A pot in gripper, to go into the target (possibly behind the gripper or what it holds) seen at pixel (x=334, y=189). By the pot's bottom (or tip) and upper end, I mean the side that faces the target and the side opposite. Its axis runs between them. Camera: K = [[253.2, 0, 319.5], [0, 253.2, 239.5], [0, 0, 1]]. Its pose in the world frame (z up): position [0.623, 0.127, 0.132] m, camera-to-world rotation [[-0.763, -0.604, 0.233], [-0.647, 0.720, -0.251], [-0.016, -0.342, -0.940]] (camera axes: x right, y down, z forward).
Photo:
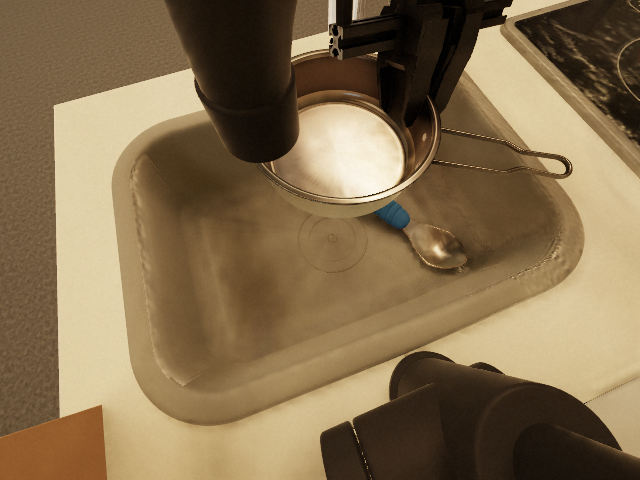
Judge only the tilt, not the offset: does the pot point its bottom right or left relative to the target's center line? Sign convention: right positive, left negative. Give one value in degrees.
-1

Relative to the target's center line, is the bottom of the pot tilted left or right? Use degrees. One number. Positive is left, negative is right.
+1

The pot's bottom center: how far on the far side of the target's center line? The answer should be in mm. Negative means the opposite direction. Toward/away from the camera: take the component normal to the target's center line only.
+23.9

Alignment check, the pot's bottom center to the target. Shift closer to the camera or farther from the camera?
closer

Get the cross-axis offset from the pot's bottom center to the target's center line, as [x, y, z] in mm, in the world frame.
[-13.7, 19.6, 0.0]

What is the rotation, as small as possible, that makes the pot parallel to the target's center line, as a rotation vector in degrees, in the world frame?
[-1, 1, 0]

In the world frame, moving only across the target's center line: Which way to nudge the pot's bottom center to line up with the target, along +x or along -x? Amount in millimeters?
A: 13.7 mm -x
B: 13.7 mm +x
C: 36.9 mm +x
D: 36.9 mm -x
A

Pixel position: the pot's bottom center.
(337, 154)

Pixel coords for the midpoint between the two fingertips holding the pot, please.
(407, 120)

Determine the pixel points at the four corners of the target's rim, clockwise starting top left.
(119, 143), (434, 49), (594, 246), (160, 432)

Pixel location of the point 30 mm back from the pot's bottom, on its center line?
(341, 113)

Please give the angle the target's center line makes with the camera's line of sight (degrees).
31°

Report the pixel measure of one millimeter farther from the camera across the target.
1.5

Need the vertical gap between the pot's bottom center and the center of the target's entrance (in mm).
1.3 mm

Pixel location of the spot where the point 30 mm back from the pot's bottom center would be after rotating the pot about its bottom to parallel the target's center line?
(340, 113)

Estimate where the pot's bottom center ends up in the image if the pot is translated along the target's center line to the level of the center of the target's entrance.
(337, 155)
